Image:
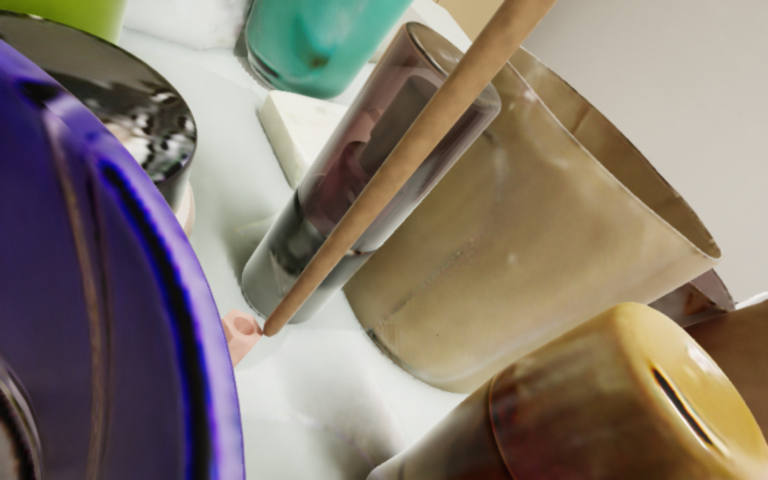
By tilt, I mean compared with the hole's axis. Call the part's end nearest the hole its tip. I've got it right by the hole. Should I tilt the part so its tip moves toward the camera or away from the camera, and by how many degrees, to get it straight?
Tip toward the camera, 8.3°

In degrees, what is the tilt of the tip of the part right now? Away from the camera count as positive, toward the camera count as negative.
+8.3°

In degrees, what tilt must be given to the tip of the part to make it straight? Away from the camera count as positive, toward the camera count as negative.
-8.3°

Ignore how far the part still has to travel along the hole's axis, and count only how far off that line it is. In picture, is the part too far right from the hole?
Yes

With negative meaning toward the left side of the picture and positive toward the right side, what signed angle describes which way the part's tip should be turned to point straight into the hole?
-3.3°

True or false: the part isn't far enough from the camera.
False

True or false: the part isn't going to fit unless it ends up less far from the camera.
True

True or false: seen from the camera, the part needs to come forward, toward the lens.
True
